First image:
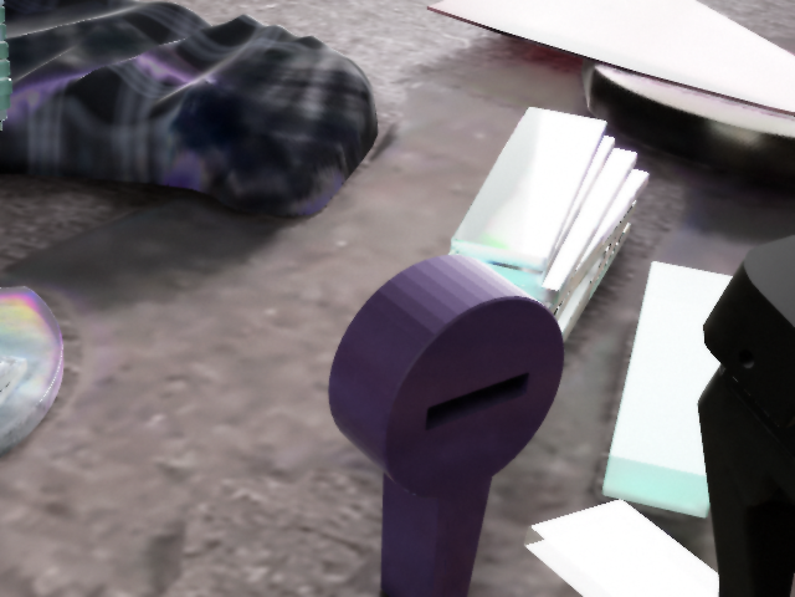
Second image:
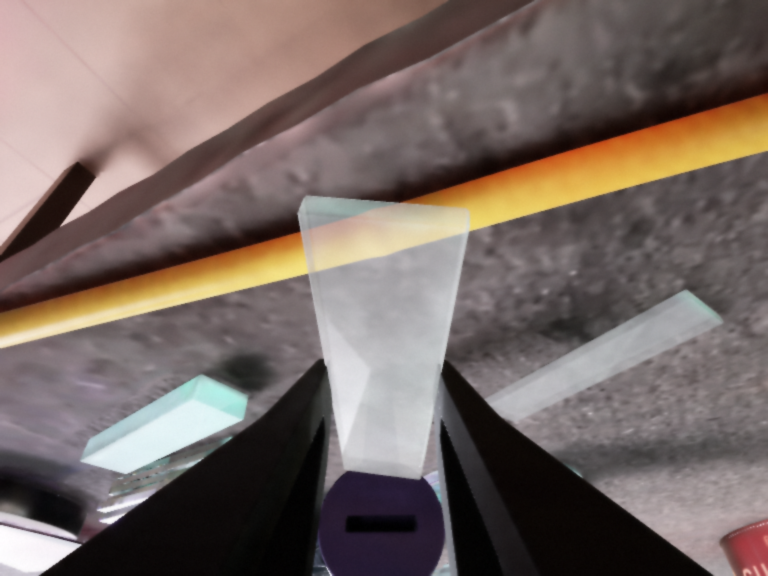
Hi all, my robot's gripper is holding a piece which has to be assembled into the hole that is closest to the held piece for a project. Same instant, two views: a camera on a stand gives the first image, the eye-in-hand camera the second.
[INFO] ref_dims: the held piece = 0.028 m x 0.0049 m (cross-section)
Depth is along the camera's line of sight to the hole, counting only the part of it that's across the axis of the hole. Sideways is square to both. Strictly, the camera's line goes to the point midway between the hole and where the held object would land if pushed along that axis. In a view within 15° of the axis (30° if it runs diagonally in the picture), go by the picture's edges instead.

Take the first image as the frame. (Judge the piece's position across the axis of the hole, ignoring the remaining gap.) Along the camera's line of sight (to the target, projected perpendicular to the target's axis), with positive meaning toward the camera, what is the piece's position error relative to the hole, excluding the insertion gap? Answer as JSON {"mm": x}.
{"mm": -7}
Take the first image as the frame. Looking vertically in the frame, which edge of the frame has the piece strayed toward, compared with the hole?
The bottom edge
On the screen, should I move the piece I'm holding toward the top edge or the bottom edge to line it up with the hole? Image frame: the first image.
top
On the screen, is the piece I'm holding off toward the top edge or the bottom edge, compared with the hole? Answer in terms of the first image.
bottom
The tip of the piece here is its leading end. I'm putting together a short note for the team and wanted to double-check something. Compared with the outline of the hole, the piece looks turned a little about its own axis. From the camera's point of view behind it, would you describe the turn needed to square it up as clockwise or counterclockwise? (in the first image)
Counterclockwise
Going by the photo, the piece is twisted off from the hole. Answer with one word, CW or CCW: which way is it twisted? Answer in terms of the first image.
CW
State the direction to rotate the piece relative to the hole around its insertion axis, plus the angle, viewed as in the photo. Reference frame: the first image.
counterclockwise, 8°
